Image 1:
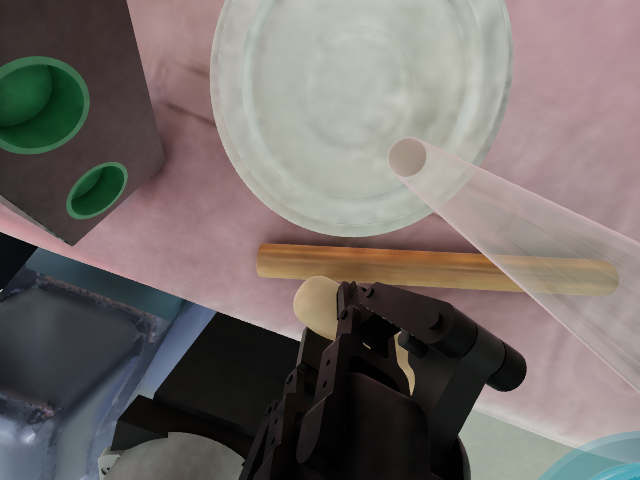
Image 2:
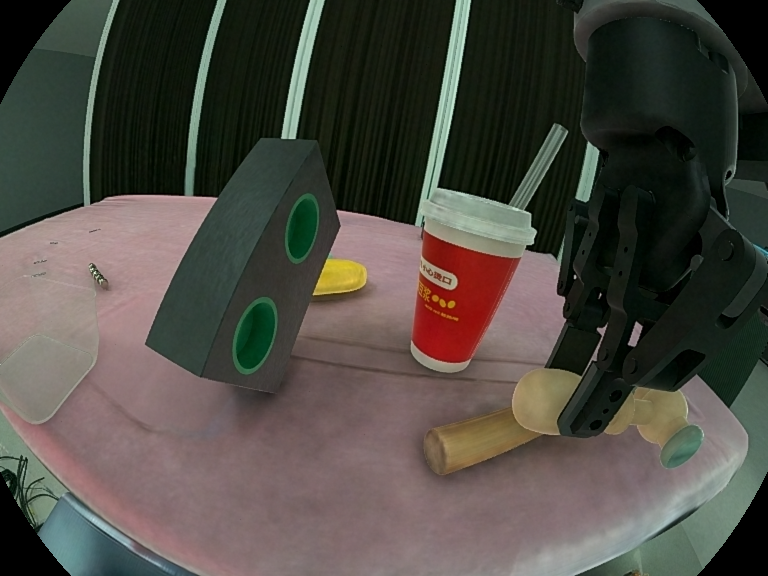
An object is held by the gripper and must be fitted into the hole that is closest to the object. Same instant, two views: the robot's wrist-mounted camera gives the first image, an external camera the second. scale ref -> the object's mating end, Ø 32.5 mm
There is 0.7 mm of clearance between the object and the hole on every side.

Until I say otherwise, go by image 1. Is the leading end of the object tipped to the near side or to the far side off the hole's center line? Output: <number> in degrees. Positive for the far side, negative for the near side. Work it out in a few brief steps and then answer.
If it were straight, the object would be seen about 99° from end-on
It's seen about 98° from end-on
Its tail end leans 99 - 98 = 1° to the near side, so its leading end points to the far side
Final answer: +1
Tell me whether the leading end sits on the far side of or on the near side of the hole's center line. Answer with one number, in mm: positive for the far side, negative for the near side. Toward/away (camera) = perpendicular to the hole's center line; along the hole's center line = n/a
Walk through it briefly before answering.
Image 1: leading end at (299, 289), hole at (99, 191)
Image 2: leading end at (516, 395), hole at (257, 336)
Let g be the gap along the axis, d the offset away from image 1's camera, and s the offset downward in image 1
s ≈ -13.8 mm
In image 1 it looks 109.8 mm out along the axis: 0.87 g + 0.5 d + 0.02 s = 109.8
In image 2 it looks -5.6 mm across the axis (down is positive): 0.98 d + 0.17 s = -5.6
Solving: g = 128.4 mm, d = -3.3 mm
Final answer: -3.3
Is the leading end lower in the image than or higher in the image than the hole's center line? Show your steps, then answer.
Leading end at (299, 289), hole at (99, 191)
Gap along the axis ≈ 128.6 mm
Pushed straight in, it lands at (113, 170)
Its miss has a component of 25.0 px toward the top of the picture
Scale that way ≈ 1.8 px/mm
Offset = 25.0 / 1.8 = 13.9 mm
Final answer: Higher
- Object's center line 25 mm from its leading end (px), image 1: (331, 310)
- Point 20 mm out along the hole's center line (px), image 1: (131, 210)
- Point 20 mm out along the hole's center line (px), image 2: (292, 349)
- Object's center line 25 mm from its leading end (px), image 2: (558, 402)
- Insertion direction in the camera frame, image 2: [-0.96, -0.24, 0.14]
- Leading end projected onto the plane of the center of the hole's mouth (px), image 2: (271, 330)
